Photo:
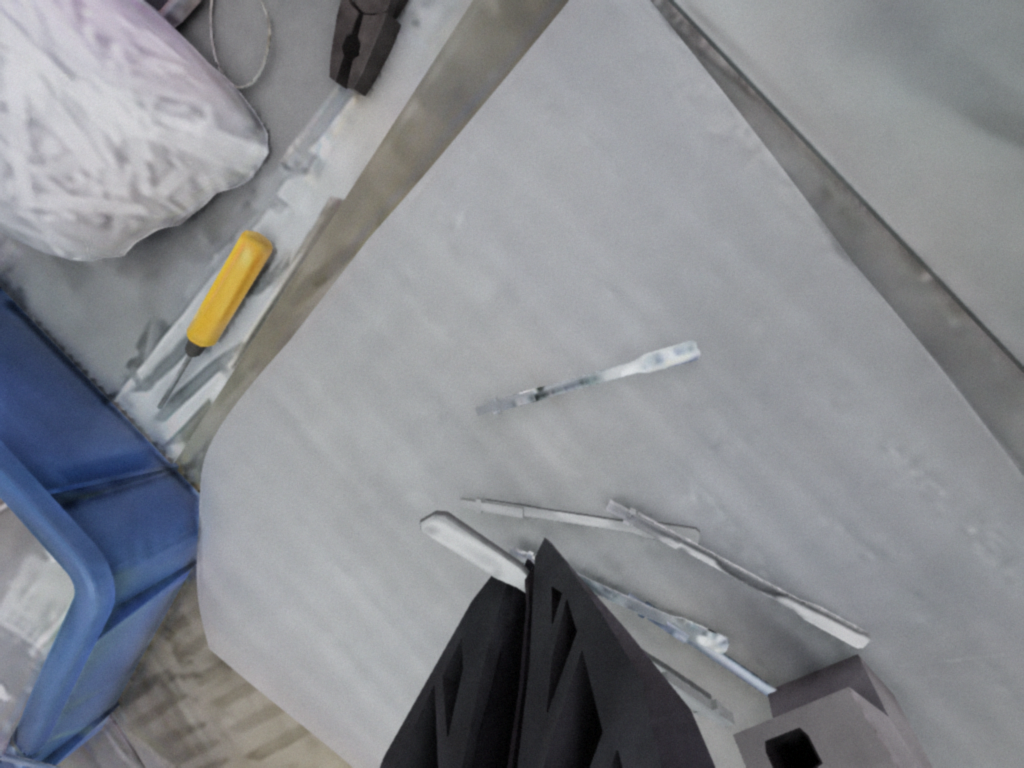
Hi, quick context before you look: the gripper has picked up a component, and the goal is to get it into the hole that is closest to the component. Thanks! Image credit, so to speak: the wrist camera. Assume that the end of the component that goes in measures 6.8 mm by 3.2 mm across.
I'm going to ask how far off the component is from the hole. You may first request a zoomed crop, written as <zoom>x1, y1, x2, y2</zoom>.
<zoom>610, 538, 840, 768</zoom>
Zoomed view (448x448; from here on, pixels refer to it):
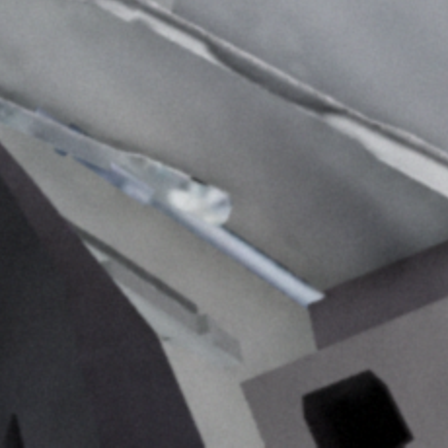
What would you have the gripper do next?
Tilt the component's back end 3.9° down in the image and 4.3° towards the camera, pivoting on its leading end. Turn it 11.7° counterclockwise, as seen from its back end. Shift the component 5.4 mm towards the camera. Then push it straight in.
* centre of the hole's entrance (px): [353, 420]
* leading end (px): [228, 354]
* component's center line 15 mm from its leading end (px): [167, 314]
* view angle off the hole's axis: 21.1°
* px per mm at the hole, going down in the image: 7.9
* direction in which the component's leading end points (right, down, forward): [0.70, 0.61, 0.37]
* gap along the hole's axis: 27.2 mm
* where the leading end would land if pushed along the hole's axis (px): [314, 397]
